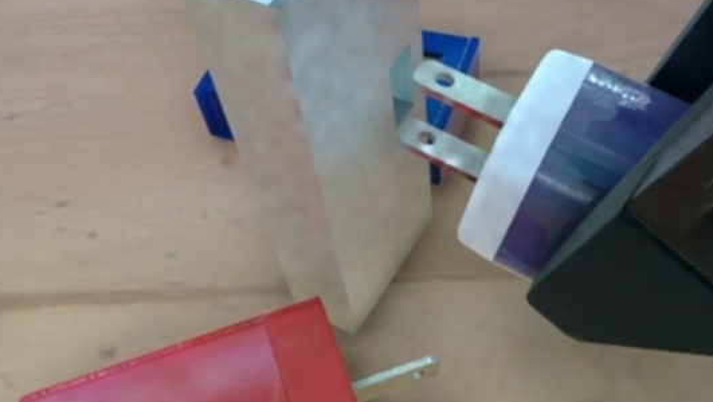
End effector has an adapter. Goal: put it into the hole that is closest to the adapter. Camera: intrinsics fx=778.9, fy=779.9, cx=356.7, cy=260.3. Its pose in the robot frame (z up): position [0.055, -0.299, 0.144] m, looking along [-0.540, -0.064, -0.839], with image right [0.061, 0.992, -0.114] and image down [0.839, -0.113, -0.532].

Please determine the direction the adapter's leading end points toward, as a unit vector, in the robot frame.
[-0.52, -0.83, 0.20]
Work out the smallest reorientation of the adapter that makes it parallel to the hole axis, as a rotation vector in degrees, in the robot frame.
[10, -7, -3]
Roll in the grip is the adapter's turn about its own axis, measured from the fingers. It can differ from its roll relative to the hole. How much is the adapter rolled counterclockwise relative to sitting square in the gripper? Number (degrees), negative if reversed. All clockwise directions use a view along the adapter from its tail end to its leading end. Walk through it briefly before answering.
Across its leading end, its midline runs from (399, 132) to (417, 67)
Square in the fingers, that would run from (400, 132) to (417, 67)
So it's rolled about 0°
=> 0
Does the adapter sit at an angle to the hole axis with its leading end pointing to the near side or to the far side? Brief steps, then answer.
If it were straight, the adapter would be seen about 68° from end-on
It's seen about 79° from end-on
Its tail end leans 79 - 68 = 11° to the far side, so its leading end points to the near side
=> Near side
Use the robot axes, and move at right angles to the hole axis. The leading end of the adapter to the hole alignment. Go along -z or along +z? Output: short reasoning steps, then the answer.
Move toward the bottom of the picture ≈ -1.8 mm, along [0.63, -0.44, -0.63]
Move to the far side ≈ 6.1 mm, along [-0.52, 0.36, -0.77]
z: -1.8 × -0.63 + 6.1 × -0.77 = -3.6 mm
=> -z
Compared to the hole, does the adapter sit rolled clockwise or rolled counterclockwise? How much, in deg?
10° clockwise
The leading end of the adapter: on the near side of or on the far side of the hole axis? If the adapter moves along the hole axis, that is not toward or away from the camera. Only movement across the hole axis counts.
Near side
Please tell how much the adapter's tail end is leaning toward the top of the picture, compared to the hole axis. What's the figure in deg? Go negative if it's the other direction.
-5
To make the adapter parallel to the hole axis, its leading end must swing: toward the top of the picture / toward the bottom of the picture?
Down
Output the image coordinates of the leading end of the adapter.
(408, 101)
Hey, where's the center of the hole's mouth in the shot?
(402, 87)
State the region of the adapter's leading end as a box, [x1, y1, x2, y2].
[392, 56, 425, 143]
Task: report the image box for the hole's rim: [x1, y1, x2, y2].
[389, 41, 415, 130]
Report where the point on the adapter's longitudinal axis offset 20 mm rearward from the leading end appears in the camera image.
(521, 154)
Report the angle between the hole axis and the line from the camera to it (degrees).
67
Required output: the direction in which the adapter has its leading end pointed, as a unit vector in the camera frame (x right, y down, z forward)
[-0.88, -0.45, 0.16]
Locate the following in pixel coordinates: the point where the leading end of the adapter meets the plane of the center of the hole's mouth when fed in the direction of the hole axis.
(385, 92)
